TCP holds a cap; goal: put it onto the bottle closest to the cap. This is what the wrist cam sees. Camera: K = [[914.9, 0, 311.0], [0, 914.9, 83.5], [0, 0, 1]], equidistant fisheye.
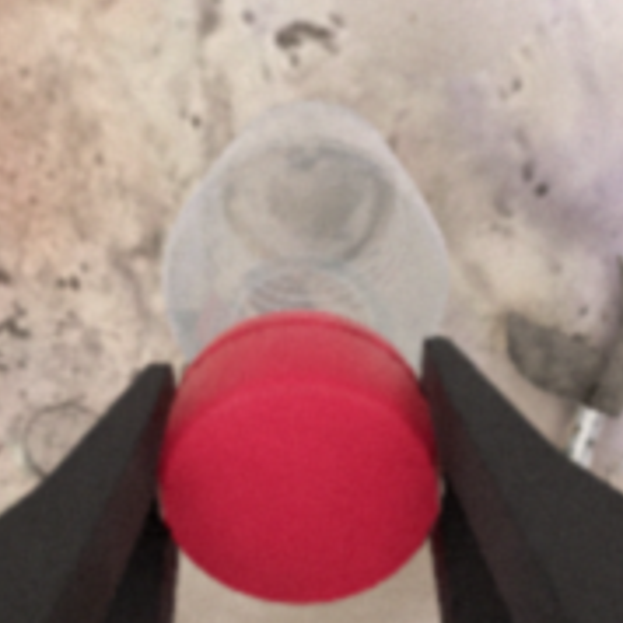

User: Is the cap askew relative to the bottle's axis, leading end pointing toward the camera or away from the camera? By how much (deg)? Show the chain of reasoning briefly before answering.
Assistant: If it were straight, the cap would be seen about 24° from end-on
It's seen about 29° from end-on
Its tail end leans 29 - 24 = 5° away from the camera, so its leading end points toward the camera
Answer: 5° toward
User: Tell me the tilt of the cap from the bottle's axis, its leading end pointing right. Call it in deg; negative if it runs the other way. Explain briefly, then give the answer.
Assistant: Leading end at (300, 425)
10 mm back along its center line: (299, 466)
If it were straight, that would be at (298, 460)
The difference has a component of 1.2 px right
At about 8.75 px/mm, that's 1.2 / 8.75 = 0.1 mm
Its tail end leans asin(0.1 / 10) = 1° that way, so its leading end points left
Answer: -1
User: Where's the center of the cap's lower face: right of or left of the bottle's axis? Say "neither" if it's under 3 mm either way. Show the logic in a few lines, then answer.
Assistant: Leading end at (300, 425), bottle at (301, 377)
Gap along the axis ≈ 30.2 mm
Pushed straight on, it lands at (303, 346)
Its miss has a component of 0.5 px right
Scale that way ≈ 6.39 px/mm
Offset = 0.5 / 6.39 = 0.1 mm
Answer: neither
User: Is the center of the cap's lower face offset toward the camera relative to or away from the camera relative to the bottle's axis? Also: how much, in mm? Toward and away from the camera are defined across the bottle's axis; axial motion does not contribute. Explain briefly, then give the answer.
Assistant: Leading end at (300, 425), bottle at (301, 377)
Gap along the axis ≈ 30.2 mm
Pushed straight on, it lands at (303, 346)
Its miss has a component of 31.1 px toward the camera
Scale that way ≈ 5.9 px/mm
Offset = 31.1 / 5.9 = 5.3 mm
Answer: 5.3 mm toward
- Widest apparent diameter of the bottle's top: 159 px
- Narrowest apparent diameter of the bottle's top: 144 px
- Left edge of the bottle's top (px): (221, 373)
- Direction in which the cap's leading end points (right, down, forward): [-0.01, -0.13, 0.99]
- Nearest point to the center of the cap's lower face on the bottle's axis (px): (298, 462)
